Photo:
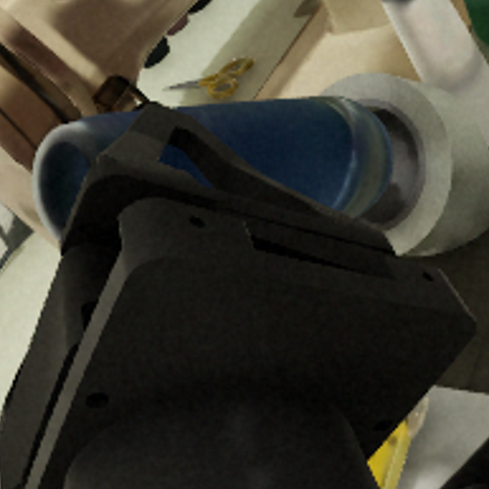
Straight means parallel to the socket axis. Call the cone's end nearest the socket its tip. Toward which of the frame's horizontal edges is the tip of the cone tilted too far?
Toward the top edge
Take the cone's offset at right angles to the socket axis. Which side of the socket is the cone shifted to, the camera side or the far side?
The camera side, 6.7 mm.
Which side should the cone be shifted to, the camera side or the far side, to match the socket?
The far side, 6.7 mm.
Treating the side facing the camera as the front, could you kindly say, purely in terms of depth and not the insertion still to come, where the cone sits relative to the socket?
In front of it
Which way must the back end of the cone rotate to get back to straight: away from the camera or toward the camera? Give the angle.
Away from the camera, 3.1°
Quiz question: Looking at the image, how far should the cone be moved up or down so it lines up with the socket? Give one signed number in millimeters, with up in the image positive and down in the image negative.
-3.8 mm
